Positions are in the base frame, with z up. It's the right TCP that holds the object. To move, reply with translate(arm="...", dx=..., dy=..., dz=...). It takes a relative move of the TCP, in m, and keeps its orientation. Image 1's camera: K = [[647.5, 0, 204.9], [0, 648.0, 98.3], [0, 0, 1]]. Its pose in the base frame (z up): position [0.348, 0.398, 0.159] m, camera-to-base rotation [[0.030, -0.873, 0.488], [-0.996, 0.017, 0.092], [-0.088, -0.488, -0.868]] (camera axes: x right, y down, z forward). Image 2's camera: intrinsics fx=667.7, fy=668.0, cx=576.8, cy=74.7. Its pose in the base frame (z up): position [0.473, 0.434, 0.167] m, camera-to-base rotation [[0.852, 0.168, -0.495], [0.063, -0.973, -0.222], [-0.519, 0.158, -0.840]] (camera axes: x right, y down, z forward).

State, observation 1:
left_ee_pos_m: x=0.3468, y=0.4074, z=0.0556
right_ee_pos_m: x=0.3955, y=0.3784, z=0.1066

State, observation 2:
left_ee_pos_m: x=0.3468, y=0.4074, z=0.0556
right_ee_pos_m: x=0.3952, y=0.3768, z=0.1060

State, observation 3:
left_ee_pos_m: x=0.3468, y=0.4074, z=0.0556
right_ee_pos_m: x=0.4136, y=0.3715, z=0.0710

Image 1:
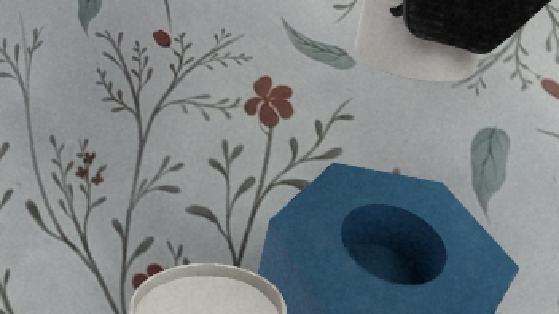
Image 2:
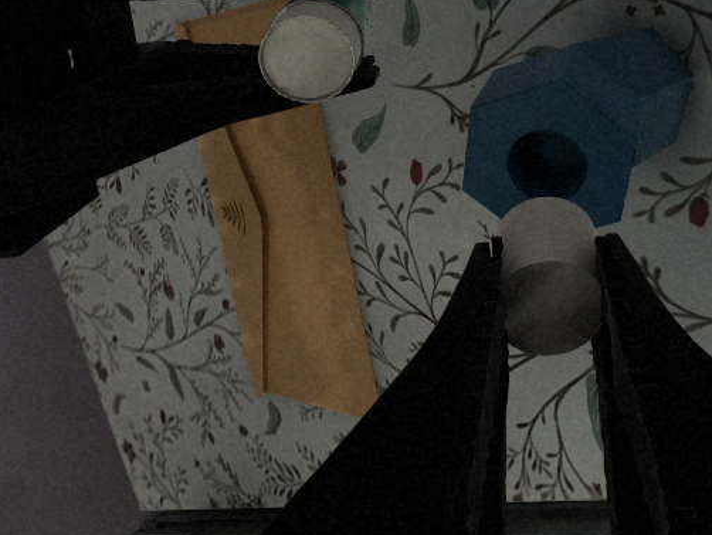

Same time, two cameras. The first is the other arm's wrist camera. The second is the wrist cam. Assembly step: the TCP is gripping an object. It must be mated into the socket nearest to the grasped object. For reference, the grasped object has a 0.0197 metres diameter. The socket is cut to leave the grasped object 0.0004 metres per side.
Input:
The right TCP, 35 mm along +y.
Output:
translate(arm="right", dx=0.0000, dy=0.0350, dz=0.0000)
